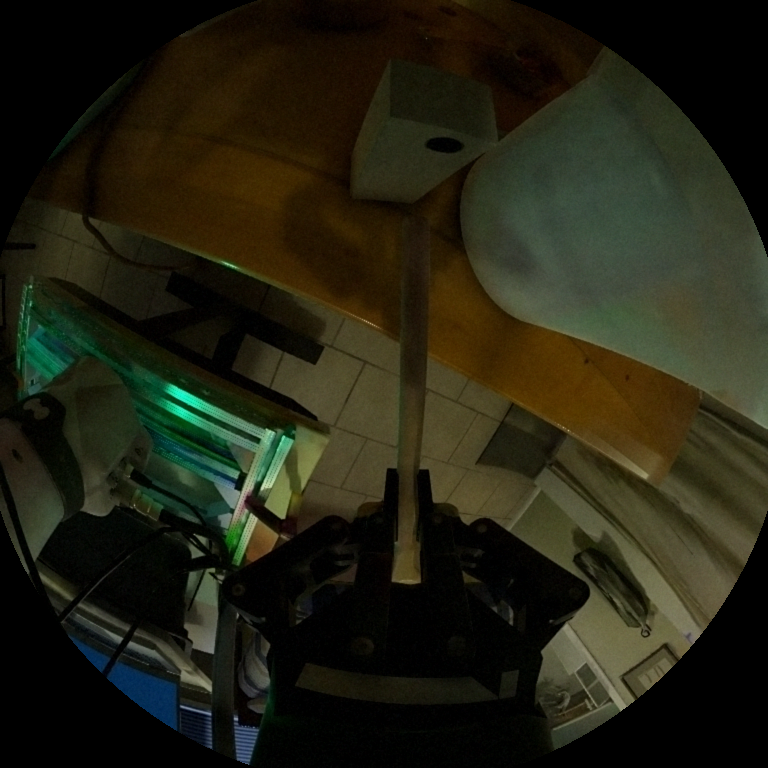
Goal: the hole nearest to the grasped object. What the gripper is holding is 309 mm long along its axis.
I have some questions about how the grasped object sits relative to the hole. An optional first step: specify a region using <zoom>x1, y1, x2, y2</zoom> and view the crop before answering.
<zoom>270, 100, 510, 340</zoom>
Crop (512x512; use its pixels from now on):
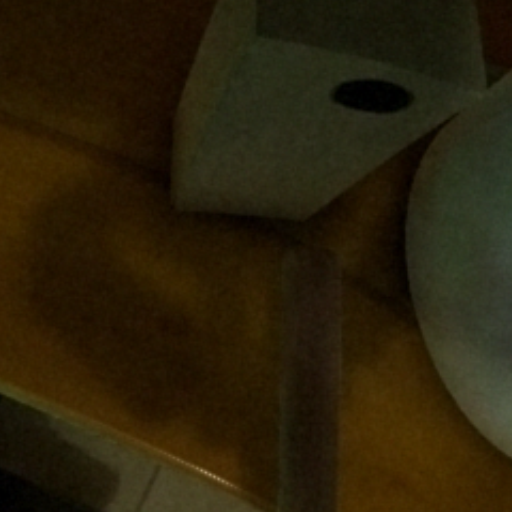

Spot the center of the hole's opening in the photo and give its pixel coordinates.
(372,97)

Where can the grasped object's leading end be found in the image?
(311,248)

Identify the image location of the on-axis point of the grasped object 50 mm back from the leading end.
(310,489)

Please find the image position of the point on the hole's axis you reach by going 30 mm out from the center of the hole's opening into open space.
(375,230)

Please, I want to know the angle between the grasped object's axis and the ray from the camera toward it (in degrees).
74°

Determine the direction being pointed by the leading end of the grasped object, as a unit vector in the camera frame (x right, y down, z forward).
[0.00, -0.95, -0.32]

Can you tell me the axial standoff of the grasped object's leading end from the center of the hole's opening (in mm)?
31.5 mm

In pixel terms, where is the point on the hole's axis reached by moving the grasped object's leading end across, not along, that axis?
(375,238)

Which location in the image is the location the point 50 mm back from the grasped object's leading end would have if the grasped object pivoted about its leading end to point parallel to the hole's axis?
(306,489)

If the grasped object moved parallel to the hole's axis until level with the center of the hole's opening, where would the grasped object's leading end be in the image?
(311,115)

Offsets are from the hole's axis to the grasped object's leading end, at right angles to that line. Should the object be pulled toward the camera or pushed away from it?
pulled

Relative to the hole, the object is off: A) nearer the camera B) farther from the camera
B

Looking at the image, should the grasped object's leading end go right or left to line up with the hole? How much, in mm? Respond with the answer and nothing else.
right, 12.1 mm

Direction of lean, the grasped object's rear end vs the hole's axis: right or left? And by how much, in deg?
right, 1°

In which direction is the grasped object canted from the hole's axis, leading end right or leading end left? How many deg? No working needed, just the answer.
left, 1°

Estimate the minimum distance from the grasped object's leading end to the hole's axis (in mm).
15.2 mm
